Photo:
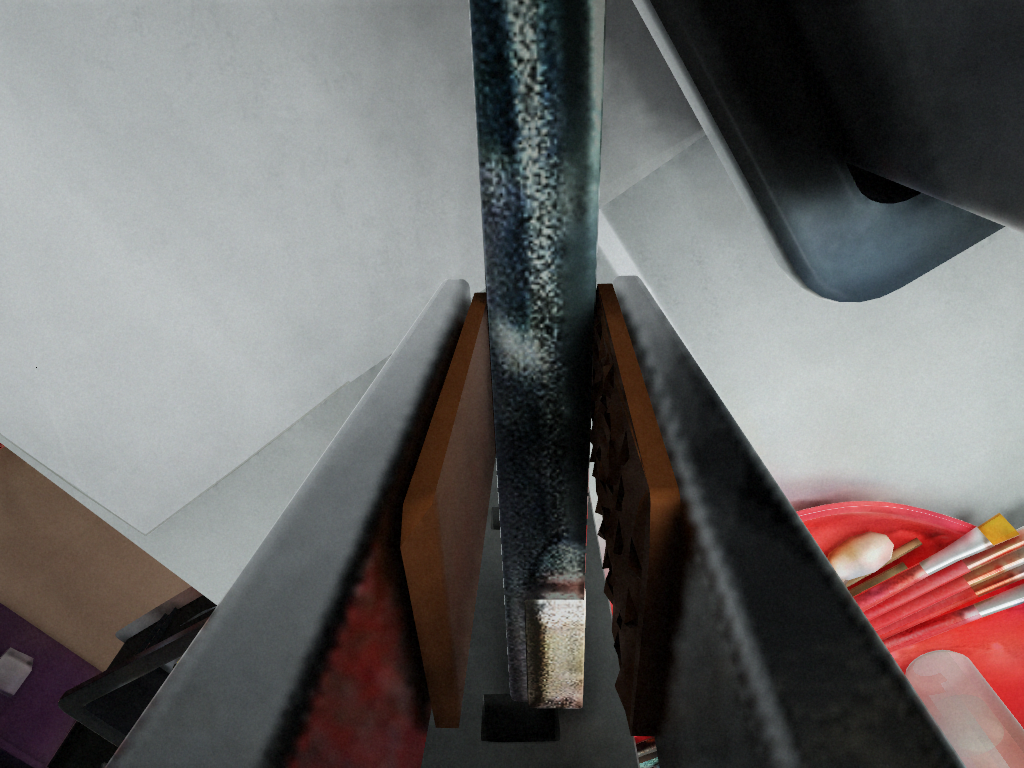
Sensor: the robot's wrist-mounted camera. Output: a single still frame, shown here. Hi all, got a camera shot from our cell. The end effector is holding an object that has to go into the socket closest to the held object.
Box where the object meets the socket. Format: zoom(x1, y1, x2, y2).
zoom(420, 448, 740, 768)
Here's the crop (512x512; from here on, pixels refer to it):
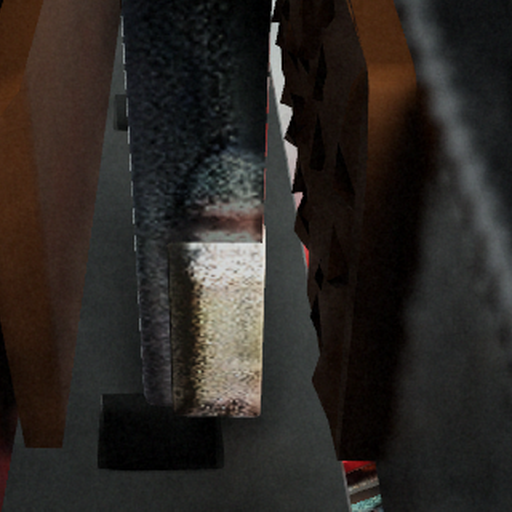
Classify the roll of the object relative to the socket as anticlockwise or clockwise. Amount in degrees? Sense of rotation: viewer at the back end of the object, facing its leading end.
clockwise, 2.1°
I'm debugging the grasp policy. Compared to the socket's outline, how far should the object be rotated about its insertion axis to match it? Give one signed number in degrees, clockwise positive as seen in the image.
-2.1°
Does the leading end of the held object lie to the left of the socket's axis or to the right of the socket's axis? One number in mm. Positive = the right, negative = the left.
5
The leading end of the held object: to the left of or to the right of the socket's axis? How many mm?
right, 5 mm
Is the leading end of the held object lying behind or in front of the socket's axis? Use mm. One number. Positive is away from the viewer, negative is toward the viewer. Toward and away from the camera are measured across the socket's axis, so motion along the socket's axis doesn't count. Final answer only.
5
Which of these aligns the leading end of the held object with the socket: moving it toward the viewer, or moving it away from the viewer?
toward
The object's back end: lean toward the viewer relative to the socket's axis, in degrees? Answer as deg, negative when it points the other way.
-0.4
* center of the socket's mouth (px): [160, 430]
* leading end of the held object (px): [203, 387]
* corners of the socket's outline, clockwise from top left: [100, 394], [219, 391], [225, 469], [96, 471]
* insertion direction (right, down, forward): [0.03, 0.88, 0.46]
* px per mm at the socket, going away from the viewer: 8.2
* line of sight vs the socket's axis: 33.4°
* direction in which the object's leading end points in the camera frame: [0.03, 0.89, 0.46]
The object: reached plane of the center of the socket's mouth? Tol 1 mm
yes
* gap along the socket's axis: 1 mm
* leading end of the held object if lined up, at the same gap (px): [160, 426]
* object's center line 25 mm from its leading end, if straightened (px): [202, 238]
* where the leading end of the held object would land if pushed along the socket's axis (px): [203, 391]
